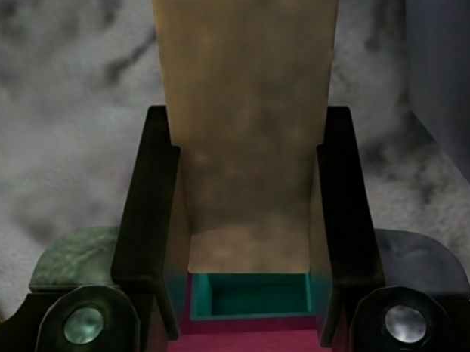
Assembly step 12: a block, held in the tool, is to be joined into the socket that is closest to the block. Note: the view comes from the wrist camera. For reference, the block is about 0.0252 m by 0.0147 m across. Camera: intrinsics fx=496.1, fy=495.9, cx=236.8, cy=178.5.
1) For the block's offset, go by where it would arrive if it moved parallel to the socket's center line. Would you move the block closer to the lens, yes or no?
No

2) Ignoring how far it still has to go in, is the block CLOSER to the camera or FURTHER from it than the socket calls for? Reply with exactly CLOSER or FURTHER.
CLOSER

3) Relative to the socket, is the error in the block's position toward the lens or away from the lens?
Toward the lens

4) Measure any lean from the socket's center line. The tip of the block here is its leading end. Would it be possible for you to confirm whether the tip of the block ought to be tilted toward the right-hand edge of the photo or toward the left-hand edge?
It ought to be tilted toward the right-hand edge.

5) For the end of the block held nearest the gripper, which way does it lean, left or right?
right

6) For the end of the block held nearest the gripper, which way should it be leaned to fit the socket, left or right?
left

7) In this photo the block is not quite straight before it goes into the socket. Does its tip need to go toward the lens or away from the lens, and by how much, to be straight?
Away from the lens, 11°
